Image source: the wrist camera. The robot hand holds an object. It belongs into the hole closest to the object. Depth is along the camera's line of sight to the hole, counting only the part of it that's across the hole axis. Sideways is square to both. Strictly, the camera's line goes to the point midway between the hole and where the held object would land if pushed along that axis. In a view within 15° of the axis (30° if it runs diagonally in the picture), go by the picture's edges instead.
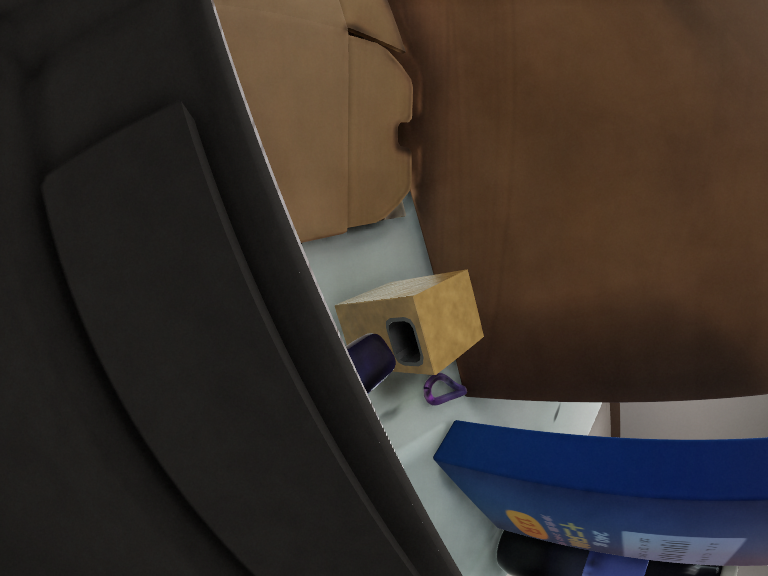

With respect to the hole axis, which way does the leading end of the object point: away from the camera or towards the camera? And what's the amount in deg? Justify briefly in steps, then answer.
If it were straight, the object would be seen about 53° from end-on
It's seen about 49° from end-on
Its tail end leans 53 - 49 = 4° towards the camera, so its leading end points away from the camera
Final answer: Away, 4 deg

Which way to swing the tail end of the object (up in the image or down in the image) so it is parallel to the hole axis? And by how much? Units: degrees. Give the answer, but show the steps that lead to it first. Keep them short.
Leading end at (380, 349)
10 mm back along its center line: (364, 363)
If it were straight, that would be at (360, 361)
The difference has a component of 3.8 px down in the image
At about 2.88 px/mm, that's 3.8 / 2.88 = 1.3 mm
Its tail end leans asin(1.3 / 10) = 7° that way, so its leading end points up in the image
Final answer: Up, 7 deg

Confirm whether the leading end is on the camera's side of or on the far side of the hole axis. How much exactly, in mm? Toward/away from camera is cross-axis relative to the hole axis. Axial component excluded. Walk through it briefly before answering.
Leading end at (380, 349), hole at (404, 342)
Gap along the axis ≈ 21.7 mm
Pushed straight in, it lands at (417, 328)
Its miss has a component of 18.8 px towards the camera
Scale that way ≈ 1.63 px/mm
Offset = 18.8 / 1.63 = 11.5 mm
Final answer: Camera's side, 11.5 mm

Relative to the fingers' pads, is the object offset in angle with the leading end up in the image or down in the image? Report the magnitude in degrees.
0 deg

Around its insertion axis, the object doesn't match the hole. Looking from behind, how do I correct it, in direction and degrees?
Clockwise by 18°
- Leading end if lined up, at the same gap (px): (368, 363)
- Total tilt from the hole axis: 9 deg
